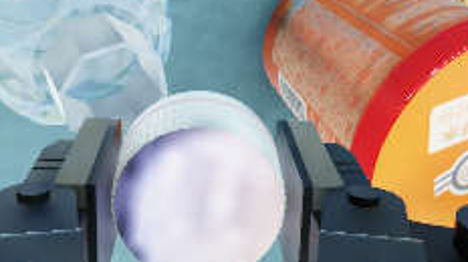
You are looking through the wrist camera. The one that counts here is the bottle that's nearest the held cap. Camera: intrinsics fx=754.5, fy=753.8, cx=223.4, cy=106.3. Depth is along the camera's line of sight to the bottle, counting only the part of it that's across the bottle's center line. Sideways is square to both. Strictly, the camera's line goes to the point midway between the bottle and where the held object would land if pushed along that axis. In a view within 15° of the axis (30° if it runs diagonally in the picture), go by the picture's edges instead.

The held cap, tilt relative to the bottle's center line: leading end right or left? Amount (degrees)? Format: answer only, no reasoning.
Right, 13°
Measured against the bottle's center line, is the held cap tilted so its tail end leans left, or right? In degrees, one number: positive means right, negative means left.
-13
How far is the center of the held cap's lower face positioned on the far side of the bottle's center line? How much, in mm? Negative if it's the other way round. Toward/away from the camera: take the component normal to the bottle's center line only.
+3.8
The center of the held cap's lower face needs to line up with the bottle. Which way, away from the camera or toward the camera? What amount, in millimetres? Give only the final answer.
Toward, 3.8 mm
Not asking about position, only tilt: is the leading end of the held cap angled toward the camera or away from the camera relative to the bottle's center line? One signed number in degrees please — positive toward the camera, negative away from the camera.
-24
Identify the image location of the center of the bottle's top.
(115, 93)
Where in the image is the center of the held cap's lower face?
(198, 166)
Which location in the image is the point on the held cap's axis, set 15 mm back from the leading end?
(198, 197)
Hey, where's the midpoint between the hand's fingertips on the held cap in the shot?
(198, 175)
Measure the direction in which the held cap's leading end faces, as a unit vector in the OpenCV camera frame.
[-0.03, -0.30, 0.95]
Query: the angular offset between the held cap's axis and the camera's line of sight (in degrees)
22°
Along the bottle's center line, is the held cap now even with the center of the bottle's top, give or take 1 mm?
No
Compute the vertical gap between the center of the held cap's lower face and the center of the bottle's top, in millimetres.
33.2 mm
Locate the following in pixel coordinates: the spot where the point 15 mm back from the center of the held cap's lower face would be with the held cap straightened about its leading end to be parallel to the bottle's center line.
(230, 210)
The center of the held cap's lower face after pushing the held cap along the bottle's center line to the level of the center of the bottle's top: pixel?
(144, 90)
